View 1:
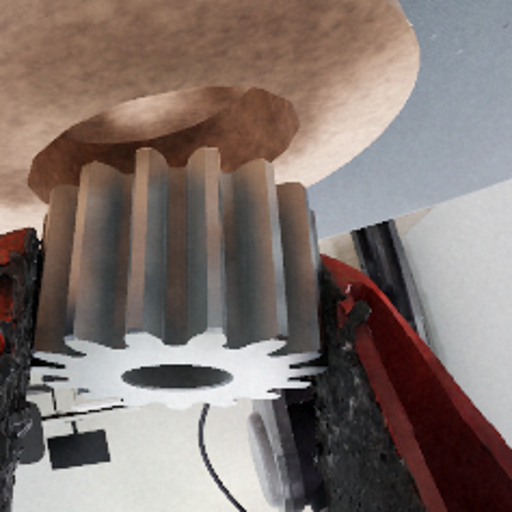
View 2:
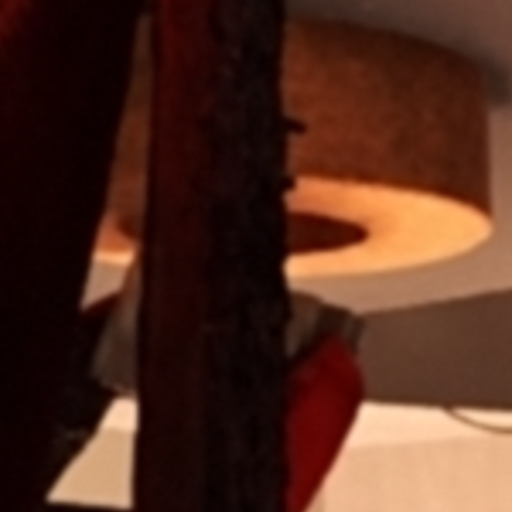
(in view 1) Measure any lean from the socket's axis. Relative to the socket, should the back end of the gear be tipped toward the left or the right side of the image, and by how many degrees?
Toward the right side, 12 degrees

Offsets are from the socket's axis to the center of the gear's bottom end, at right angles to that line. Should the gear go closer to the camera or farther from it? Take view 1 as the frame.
Closer

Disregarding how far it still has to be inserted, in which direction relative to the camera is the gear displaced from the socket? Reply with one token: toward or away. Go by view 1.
away

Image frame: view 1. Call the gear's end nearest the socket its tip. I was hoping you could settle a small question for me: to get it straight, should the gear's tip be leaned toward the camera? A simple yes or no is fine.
Yes
